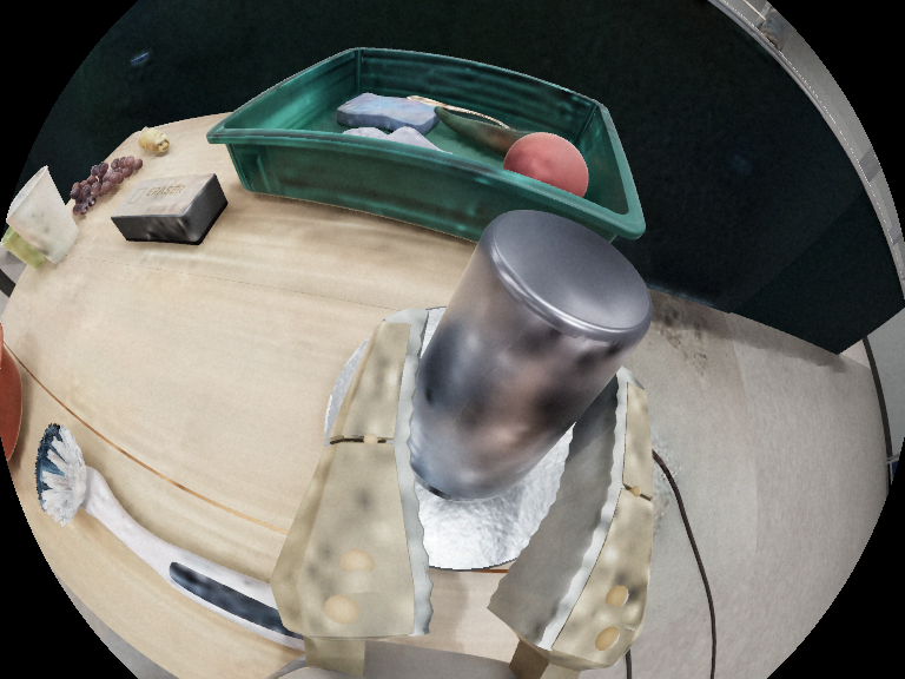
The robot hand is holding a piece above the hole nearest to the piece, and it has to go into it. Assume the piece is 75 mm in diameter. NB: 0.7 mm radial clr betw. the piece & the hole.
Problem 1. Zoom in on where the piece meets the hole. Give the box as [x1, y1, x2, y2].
[300, 180, 750, 630]
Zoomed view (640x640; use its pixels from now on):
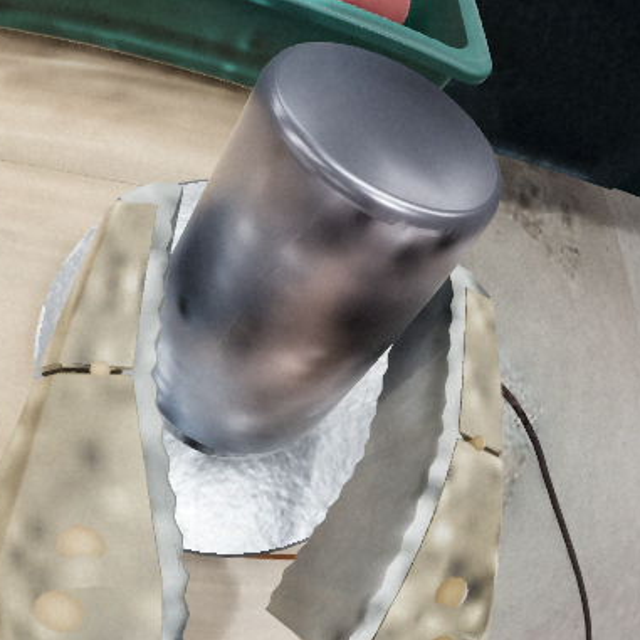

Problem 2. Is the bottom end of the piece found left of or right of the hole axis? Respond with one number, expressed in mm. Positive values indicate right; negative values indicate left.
-0.6

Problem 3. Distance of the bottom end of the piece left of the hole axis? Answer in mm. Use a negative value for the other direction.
0.6

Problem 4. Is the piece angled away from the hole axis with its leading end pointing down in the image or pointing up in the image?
Down

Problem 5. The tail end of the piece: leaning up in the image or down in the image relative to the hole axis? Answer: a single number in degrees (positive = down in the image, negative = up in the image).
-12

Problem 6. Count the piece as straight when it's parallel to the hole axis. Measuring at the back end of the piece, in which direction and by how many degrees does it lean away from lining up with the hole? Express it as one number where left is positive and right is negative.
-4°

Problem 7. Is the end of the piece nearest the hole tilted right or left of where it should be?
left
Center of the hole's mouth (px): (240, 355)
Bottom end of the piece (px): (243, 348)
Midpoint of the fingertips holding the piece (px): (304, 250)
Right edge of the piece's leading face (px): (340, 350)
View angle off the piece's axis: 27°
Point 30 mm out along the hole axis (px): (259, 339)

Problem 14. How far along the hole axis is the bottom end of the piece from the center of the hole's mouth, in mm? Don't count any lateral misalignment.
Hard to tell when looking along the axis: about 0 to 17 mm. A look from the side would settle it.
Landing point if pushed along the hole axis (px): (238, 352)
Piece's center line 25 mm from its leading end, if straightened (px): (260, 333)
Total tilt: 12°
